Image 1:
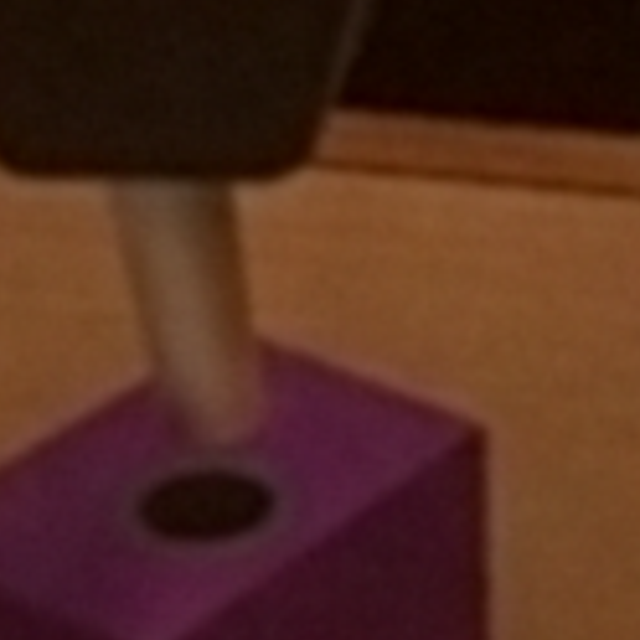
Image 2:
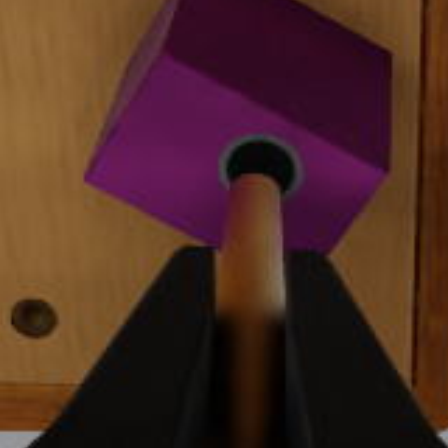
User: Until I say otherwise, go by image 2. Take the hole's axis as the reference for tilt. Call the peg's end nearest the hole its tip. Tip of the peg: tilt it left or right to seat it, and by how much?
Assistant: Right by 5°
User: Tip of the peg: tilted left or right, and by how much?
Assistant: Left by 5°
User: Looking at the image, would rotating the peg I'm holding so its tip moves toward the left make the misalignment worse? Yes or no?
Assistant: Yes
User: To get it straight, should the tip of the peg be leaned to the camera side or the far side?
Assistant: Lean it 4° to the far side.
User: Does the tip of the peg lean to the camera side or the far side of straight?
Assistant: It leans to the camera side, by 4°.
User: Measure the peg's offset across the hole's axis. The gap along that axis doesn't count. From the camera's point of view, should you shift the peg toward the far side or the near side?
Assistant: The far side
